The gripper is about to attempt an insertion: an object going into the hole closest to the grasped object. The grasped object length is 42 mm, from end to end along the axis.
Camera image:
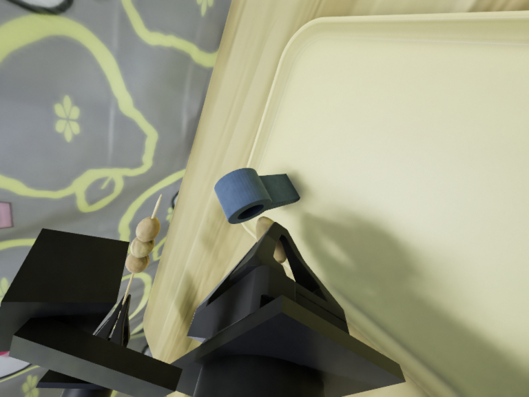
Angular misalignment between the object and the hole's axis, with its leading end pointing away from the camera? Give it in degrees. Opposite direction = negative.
-1.8

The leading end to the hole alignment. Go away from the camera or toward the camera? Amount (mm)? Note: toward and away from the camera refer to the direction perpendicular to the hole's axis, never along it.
Hard to tell from this view: somewhere between 13.0 mm toward and 1.0 mm toward. A closer look or another angle would help.

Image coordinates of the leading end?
(260, 217)

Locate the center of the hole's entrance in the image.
(250, 212)

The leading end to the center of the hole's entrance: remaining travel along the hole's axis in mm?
6.3 mm

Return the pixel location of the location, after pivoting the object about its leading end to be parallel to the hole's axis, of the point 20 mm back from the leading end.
(270, 237)

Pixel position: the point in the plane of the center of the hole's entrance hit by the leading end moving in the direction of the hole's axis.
(257, 211)
